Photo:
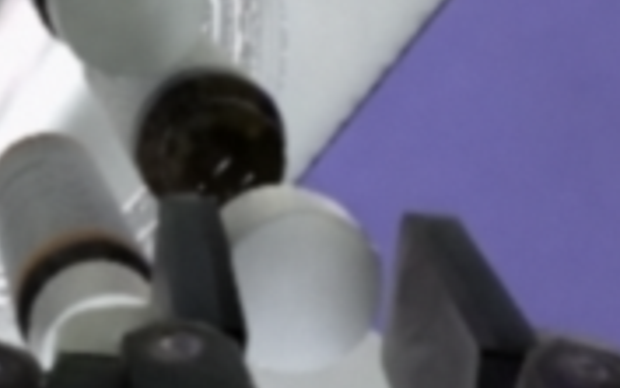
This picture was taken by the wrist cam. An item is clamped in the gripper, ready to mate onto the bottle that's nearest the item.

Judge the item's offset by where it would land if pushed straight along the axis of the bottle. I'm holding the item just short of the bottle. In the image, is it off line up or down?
down

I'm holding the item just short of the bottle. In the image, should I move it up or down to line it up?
up

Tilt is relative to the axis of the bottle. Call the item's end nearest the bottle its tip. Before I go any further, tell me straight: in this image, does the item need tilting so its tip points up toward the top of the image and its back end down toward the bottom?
Yes

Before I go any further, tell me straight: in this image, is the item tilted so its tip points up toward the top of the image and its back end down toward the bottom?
No
